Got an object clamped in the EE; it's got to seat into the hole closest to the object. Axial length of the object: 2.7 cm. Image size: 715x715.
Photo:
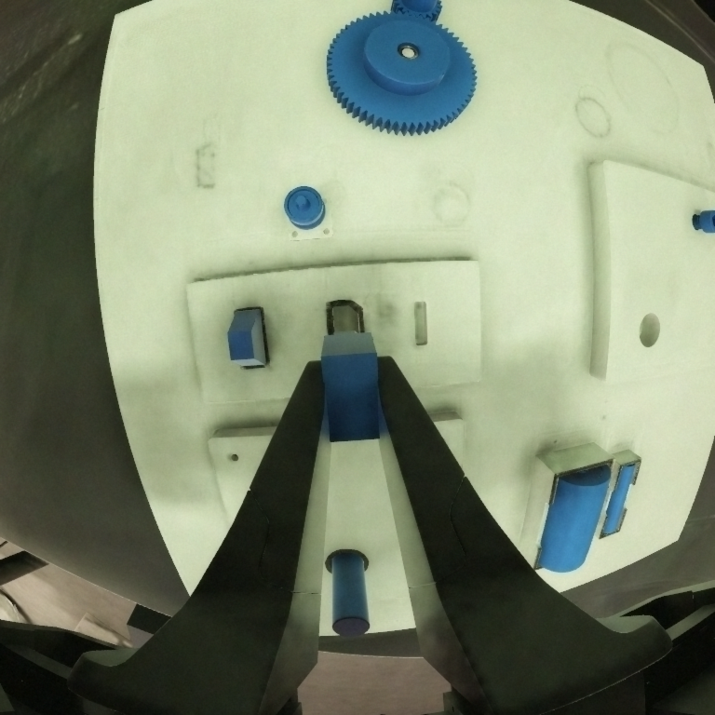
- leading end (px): (349, 358)
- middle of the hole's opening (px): (346, 329)
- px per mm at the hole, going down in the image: 2.6
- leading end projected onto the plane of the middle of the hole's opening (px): (346, 337)
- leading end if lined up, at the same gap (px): (350, 348)
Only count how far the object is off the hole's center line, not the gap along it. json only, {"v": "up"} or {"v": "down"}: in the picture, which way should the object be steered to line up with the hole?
{"v": "up"}
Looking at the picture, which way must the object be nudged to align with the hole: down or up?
Up
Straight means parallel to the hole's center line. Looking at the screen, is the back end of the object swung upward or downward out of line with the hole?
downward
